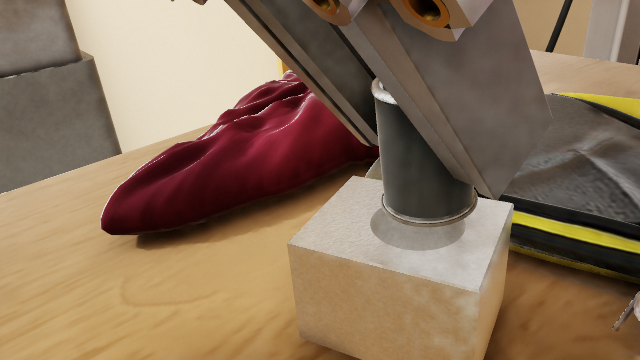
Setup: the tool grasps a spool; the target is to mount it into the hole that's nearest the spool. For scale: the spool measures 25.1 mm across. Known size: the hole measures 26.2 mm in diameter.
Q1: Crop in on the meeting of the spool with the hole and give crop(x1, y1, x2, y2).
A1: crop(360, 90, 570, 300)
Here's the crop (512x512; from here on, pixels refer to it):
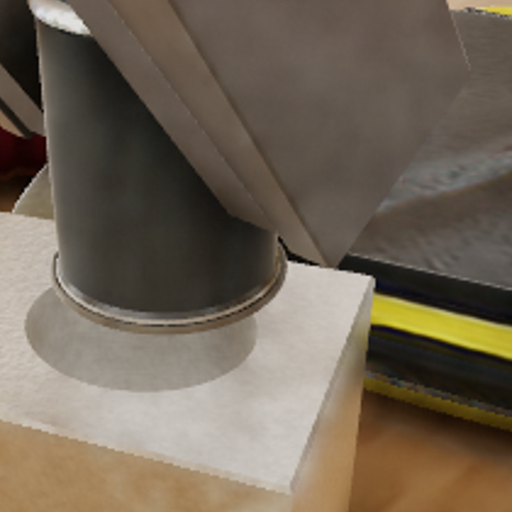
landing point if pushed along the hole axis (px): (164, 337)
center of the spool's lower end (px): (166, 267)
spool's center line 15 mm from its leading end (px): (160, 145)
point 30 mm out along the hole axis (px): (141, 80)
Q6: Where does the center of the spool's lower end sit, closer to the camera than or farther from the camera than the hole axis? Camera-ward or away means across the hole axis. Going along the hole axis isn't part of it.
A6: closer
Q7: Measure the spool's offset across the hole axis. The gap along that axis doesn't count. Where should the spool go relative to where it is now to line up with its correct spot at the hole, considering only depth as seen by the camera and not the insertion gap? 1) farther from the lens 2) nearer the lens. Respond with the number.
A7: 1
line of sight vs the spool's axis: 57 degrees
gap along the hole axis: 9 mm
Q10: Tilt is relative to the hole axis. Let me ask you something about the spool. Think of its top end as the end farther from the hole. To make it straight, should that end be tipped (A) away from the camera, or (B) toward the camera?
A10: A
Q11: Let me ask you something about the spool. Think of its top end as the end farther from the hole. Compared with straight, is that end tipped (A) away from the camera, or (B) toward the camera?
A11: B
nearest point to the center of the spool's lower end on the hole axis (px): (139, 254)
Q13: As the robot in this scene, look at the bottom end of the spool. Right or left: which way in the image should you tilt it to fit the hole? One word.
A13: left
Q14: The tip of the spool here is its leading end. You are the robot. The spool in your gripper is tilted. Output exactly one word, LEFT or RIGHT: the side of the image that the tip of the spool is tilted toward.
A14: RIGHT
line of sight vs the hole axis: 57 degrees
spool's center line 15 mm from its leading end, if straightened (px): (169, 141)
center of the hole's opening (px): (139, 324)
